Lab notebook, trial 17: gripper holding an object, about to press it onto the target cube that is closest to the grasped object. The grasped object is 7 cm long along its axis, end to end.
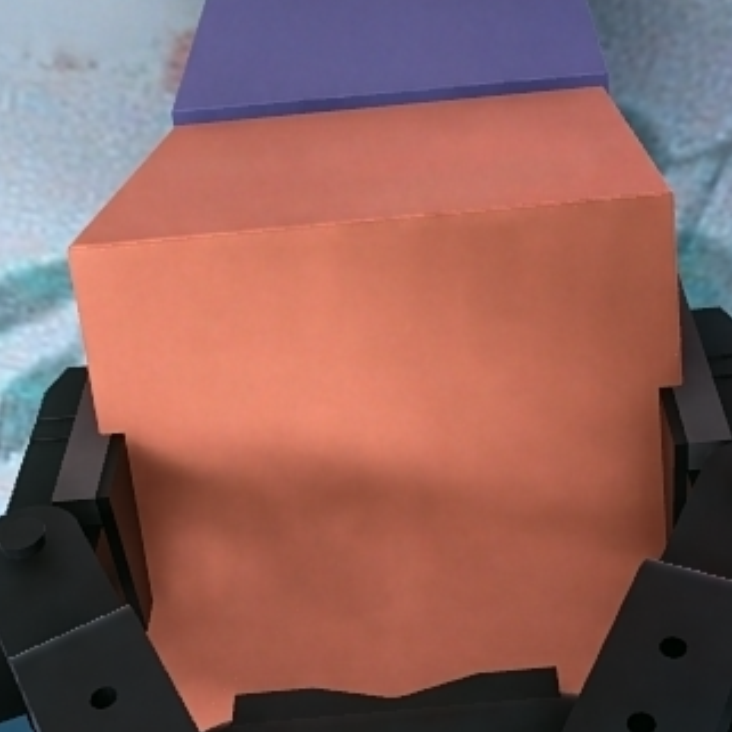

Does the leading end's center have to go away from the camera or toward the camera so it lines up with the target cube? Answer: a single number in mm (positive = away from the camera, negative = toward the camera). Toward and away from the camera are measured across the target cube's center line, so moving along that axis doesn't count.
-0.1
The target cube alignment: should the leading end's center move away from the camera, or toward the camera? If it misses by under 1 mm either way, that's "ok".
ok
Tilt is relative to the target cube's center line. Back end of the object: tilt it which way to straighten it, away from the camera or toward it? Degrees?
Away from the camera, 15°
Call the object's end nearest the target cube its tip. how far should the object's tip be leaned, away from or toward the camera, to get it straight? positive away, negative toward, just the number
-15°
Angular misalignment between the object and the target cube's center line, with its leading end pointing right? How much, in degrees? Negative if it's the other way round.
1
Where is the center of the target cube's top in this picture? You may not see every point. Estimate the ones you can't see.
[409, 276]
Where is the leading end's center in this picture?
[409, 310]
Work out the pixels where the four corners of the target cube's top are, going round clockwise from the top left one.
[169, 109], [609, 71], [616, 421], [240, 451]
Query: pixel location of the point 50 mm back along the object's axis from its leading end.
[402, 429]
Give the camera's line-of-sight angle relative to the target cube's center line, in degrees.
33°
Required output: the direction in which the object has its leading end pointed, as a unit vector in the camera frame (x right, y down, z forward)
[0.00, -0.30, 0.95]
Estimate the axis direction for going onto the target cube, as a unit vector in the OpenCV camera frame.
[-0.02, -0.54, 0.84]
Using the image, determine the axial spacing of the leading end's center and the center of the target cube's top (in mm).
10.1 mm
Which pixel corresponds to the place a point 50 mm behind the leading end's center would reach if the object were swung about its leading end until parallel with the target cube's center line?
[411, 512]
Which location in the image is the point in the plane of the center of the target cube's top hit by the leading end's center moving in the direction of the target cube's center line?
[408, 277]
